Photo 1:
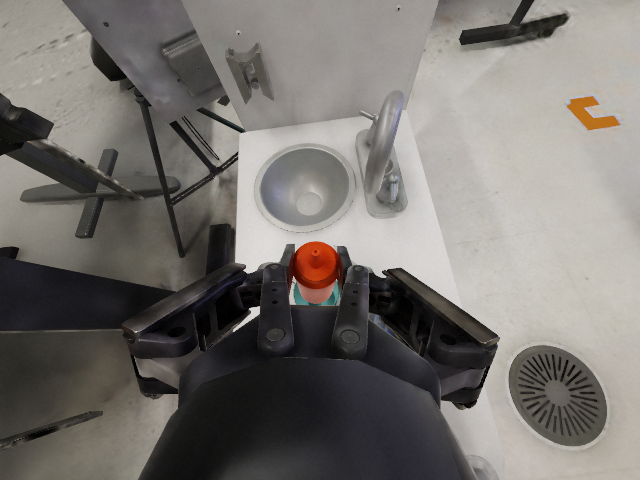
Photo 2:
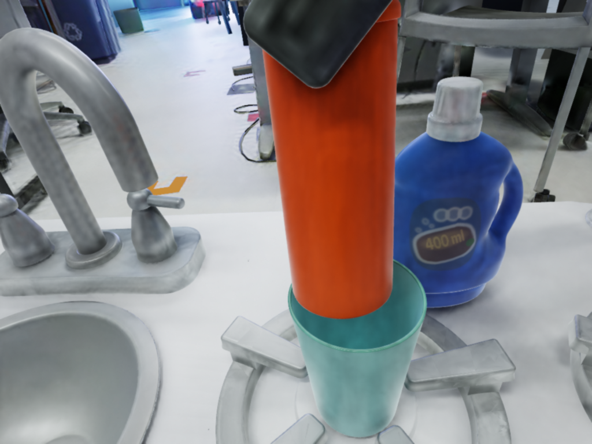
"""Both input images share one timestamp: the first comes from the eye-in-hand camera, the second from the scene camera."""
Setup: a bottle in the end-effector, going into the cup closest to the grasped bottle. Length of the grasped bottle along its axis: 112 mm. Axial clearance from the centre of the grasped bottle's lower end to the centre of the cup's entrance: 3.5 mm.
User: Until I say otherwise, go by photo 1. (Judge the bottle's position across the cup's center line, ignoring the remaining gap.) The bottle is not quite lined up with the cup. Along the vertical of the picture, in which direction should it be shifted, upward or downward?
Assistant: Downward
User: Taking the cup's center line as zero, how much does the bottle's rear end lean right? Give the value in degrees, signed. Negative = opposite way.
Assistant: 6
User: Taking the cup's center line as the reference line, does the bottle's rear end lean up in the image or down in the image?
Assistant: Up
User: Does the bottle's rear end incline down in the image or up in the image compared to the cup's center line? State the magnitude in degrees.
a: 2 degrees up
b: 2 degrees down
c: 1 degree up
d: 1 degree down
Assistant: a
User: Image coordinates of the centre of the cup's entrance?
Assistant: (316, 291)
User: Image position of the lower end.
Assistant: (316, 286)
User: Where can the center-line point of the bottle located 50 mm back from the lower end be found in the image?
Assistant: (316, 275)
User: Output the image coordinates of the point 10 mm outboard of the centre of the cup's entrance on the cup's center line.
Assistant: (315, 290)
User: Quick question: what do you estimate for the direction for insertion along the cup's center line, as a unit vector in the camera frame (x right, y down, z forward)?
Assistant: [0.08, 0.34, 0.94]
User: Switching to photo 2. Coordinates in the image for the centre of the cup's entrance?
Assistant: (355, 293)
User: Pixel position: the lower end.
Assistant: (341, 285)
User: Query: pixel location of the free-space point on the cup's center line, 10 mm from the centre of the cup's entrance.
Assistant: (355, 273)
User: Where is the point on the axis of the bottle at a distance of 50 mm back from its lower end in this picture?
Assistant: (334, 150)
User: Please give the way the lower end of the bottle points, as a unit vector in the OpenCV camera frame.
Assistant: [0.10, 0.87, 0.49]
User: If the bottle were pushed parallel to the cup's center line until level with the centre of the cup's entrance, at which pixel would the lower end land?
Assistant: (341, 292)
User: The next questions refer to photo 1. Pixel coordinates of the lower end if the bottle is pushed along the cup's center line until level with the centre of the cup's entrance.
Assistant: (316, 287)
